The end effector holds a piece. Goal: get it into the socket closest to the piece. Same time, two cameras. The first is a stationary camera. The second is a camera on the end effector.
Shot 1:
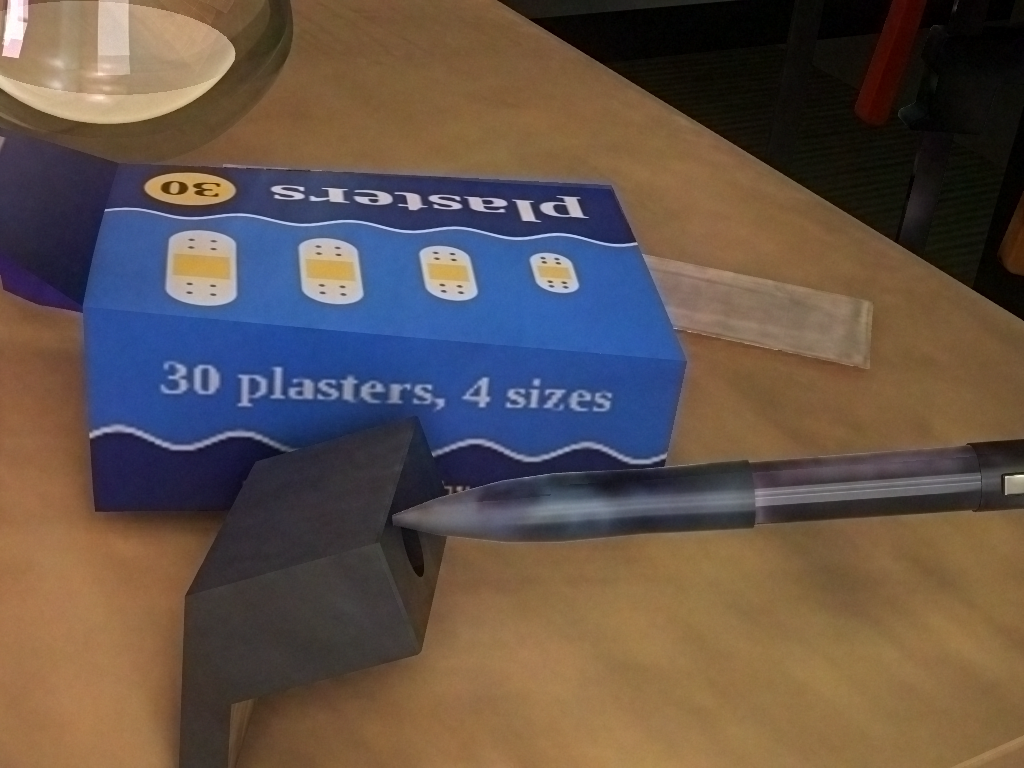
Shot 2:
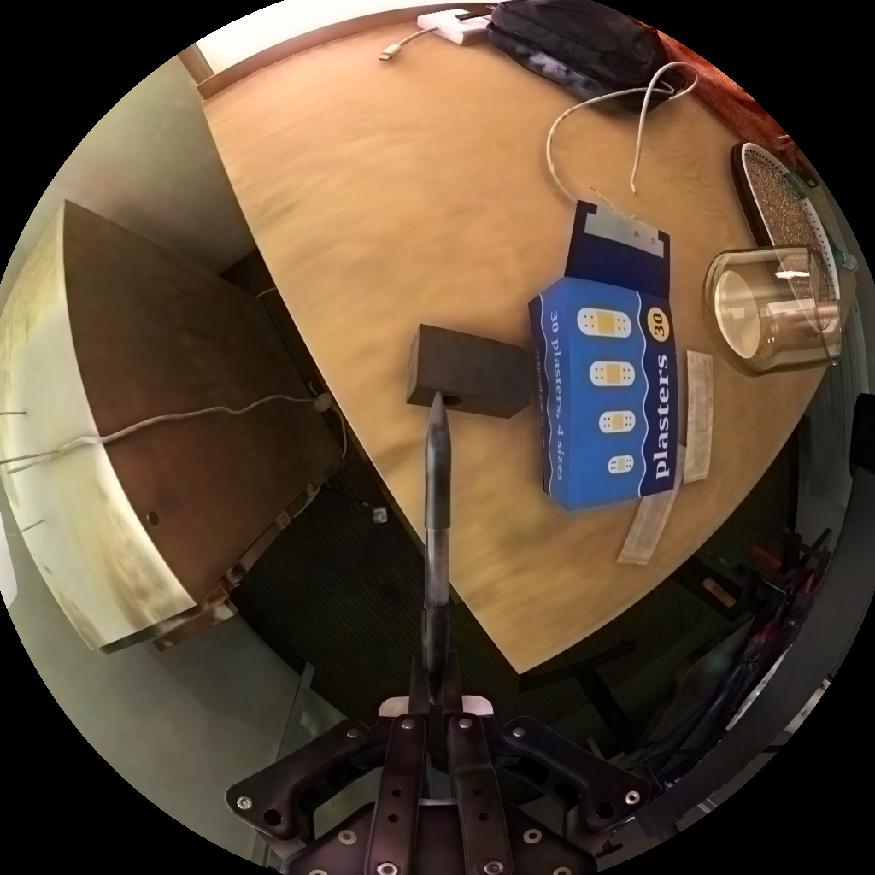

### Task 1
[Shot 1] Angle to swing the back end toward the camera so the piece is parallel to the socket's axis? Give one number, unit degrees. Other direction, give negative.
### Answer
11

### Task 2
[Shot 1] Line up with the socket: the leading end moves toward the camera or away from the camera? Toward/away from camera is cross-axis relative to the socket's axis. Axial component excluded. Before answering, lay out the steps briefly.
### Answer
Shot 1: leading end at (392, 519), socket at (412, 544)
Shot 2: leading end at (438, 391), socket at (450, 400)
Let g be the gap along the axis, d the offset away from shot 1's camera, and s the offset downward in shot 1
s ≈ -4.2 mm
In shot 1 it looks -1.8 mm out along the axis: 0.97 g + 0.24 d = -1.8
In shot 2 it looks -4.5 mm across the axis (right is positive): 0.75 d - 0.66 s = -4.5
Solving: g = 0.5 mm, d = -9.7 mm
Final answer: away

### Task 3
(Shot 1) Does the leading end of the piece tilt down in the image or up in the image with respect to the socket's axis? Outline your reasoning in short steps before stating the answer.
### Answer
Leading end at (392, 519)
50 mm back along its center line: (746, 494)
If it were straight, that would be at (736, 423)
The difference has a component of 71.5 px down in the image
At about 7.24 px/mm, that's 71.5 / 7.24 = 9.9 mm
Its back end leans asin(9.9 / 50) = 11° that way, so its leading end points up in the image
Final answer: up
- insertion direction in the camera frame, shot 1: [-0.95, 0.28, 0.16]
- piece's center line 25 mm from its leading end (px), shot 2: (438, 458)
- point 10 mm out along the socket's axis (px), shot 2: (450, 424)
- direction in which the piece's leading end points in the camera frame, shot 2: [0.01, -1.00, 0.04]
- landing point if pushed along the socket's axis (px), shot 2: (438, 390)
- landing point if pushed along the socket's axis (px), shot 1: (389, 520)

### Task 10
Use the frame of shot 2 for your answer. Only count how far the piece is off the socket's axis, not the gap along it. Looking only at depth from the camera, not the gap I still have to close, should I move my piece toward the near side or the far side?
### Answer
Toward the far side.

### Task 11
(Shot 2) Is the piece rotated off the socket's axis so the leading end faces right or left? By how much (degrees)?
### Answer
1° left
